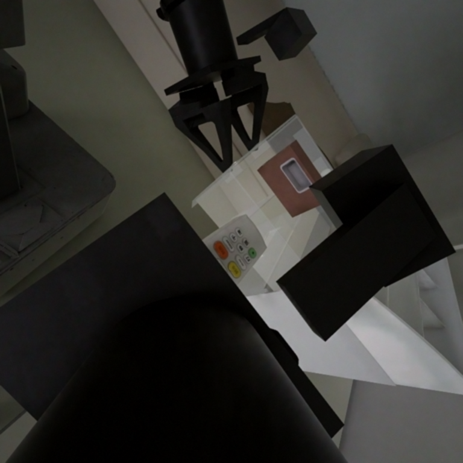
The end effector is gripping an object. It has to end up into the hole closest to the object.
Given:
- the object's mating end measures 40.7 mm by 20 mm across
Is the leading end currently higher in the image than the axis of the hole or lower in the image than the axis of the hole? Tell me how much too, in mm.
0.9 mm higher
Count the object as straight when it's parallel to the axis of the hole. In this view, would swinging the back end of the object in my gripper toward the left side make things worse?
Yes
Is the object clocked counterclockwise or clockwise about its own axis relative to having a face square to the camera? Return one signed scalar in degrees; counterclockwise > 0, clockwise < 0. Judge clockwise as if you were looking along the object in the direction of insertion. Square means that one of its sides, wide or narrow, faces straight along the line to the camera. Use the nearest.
-19
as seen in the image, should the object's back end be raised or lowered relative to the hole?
it should be raised.
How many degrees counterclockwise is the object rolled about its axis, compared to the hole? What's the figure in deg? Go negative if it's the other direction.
-5
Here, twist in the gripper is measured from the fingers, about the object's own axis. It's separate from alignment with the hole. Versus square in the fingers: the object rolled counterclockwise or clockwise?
Clockwise
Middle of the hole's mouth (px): [296, 176]
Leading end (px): [252, 230]
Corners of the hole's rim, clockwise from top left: [280, 167], [293, 158], [311, 185], [298, 192]
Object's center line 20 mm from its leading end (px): [239, 243]
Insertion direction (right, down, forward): [0.49, -0.57, 0.66]
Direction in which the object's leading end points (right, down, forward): [0.65, -0.56, 0.51]
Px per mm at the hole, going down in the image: 0.7
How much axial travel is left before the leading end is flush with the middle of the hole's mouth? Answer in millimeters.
Hard to tell from this far: roughly 125 to 157 mm. A closer look would help.
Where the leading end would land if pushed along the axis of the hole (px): [294, 175]
